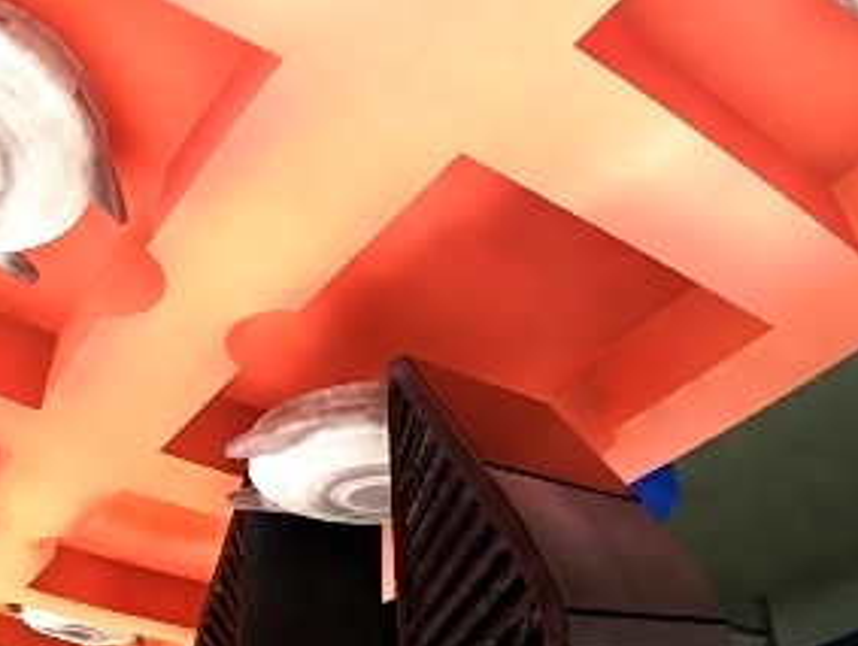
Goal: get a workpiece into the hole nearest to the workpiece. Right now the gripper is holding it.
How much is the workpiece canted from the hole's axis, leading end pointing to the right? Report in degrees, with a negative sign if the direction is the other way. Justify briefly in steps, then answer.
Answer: Leading end at (384, 434)
10 mm back along its center line: (387, 494)
If it were straight, that would be at (385, 492)
The difference has a component of 1.6 px to the right
At about 6.69 px/mm, that's 1.6 / 6.69 = 0.2 mm
Its back end leans asin(0.2 / 10) = 1° that way, so its leading end points to the left
Answer: -1
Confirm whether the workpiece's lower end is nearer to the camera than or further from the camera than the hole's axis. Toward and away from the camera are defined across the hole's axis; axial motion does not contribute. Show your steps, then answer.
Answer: Leading end at (384, 434), hole at (444, 399)
Gap along the axis ≈ 3.9 mm
Pushed straight in, it lands at (384, 413)
Its miss has a component of 11.5 px further from the camera
Scale that way ≈ 3.35 px/mm
Offset = 11.5 / 3.35 = 3.4 mm
Answer: Further
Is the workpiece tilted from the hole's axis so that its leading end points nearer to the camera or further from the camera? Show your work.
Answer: Leading end at (384, 434)
10 mm back along its center line: (387, 494)
If it were straight, that would be at (385, 492)
The difference has a component of 3.1 px further from the camera
At about 2.88 px/mm, that's 3.1 / 2.88 = 1.1 mm
Its back end leans asin(1.1 / 10) = 6° that way, so its leading end points nearer to the camera
Answer: Nearer
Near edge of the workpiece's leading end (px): (377, 372)
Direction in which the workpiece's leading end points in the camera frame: [-0.07, -0.79, 0.60]
